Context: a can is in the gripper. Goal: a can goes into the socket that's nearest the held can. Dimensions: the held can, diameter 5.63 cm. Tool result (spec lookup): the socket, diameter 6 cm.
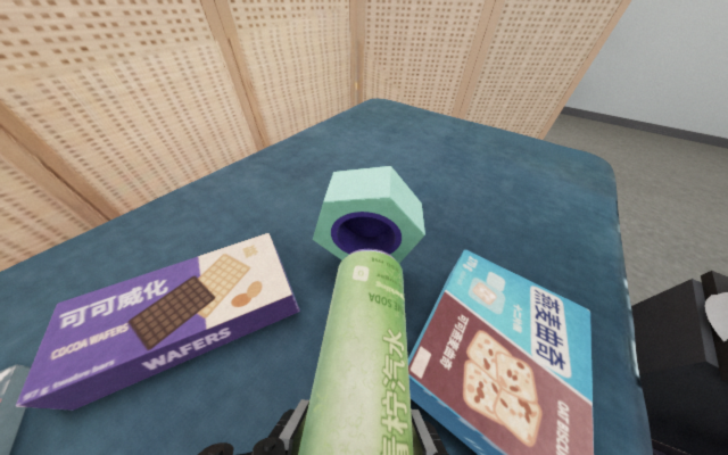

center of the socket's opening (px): [365, 237]
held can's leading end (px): [370, 267]
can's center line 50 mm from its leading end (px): [366, 321]
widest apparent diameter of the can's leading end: 56 px
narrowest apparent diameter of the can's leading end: 35 px
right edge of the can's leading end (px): [398, 270]
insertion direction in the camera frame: [0.10, -0.73, 0.67]
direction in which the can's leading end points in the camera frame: [0.08, -0.65, 0.75]
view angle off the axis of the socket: 50 degrees
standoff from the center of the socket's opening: 36.1 mm
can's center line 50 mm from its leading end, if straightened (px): [365, 324]
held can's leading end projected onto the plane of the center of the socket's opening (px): [373, 236]

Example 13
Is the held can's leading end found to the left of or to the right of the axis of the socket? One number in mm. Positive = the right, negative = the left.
7.7

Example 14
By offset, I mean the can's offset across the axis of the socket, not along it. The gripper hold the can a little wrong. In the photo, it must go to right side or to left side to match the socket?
Left side

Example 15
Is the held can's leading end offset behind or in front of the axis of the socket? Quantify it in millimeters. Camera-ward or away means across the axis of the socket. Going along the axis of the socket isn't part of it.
in front, 2.9 mm

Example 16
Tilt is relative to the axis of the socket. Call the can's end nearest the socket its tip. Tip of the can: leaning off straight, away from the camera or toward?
Away

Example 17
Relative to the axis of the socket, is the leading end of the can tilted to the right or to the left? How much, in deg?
left, 1 degree
